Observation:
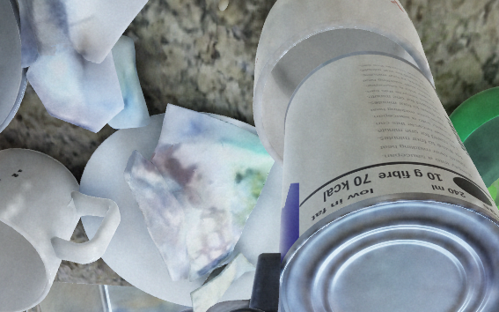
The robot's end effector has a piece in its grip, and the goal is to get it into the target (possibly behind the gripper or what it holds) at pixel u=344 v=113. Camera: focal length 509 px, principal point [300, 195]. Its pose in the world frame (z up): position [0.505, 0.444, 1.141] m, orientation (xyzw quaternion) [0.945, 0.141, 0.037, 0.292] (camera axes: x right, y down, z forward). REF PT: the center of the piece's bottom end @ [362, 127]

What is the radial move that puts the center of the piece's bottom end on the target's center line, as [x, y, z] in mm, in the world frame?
[-9.4, 1.7, 0.0]

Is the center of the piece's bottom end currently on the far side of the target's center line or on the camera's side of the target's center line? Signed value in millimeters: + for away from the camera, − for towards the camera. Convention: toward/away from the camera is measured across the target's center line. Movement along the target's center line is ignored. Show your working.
Leading end at [362, 127], target at [344, 113]
Gap along the axis ≈ 6.3 mm
Pushed straight in, it lands at [361, 121]
Its miss has a component of 11.1 px away from the camera
Scale that way ≈ 1.86 px/mm
Offset = 11.1 / 1.86 = 6.0 mm
Answer: 6.0

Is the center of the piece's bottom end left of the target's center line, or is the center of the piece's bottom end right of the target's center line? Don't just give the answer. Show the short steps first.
Leading end at [362, 127], target at [344, 113]
Gap along the axis ≈ 6.3 mm
Pushed straight in, it lands at [361, 121]
Its miss has a component of 15.3 px right
Scale that way ≈ 2.07 px/mm
Offset = 15.3 / 2.07 = 7.4 mm
Answer: right

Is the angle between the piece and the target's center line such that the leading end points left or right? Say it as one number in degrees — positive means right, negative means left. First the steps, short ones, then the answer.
Leading end at [362, 127]
50 mm back along its center line: [374, 185]
If it were straight, that would be at [373, 183]
The difference has a component of 1.3 px right
At about 2.53 px/mm, that's 1.3 / 2.53 = 0.5 mm
Its back end leans asin(0.5 / 50) = 1° that way, so its leading end points left
Answer: -1

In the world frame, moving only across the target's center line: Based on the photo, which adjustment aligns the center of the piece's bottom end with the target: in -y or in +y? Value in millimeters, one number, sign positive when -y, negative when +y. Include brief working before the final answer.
Move right ≈ -7.4 mm, along [0.88, 0.48, 0.00]
Move away from the camera ≈ -6.0 mm, along [0.48, -0.88, 0.00]
y: -7.4 × 0.48 + -6.0 × -0.88 = 1.7 mm
Answer: -1.7

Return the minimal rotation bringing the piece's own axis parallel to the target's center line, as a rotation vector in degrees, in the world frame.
[0, -1, 0]

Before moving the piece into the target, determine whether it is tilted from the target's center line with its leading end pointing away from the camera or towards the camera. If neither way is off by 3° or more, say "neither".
neither

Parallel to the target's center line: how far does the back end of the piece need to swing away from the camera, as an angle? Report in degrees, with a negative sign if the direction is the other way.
-1

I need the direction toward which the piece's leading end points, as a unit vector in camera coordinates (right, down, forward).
[0.00, -0.57, 0.82]

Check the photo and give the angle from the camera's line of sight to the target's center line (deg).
25°

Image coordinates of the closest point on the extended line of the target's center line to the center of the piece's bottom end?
[344, 119]

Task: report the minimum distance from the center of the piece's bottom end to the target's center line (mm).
9.5 mm
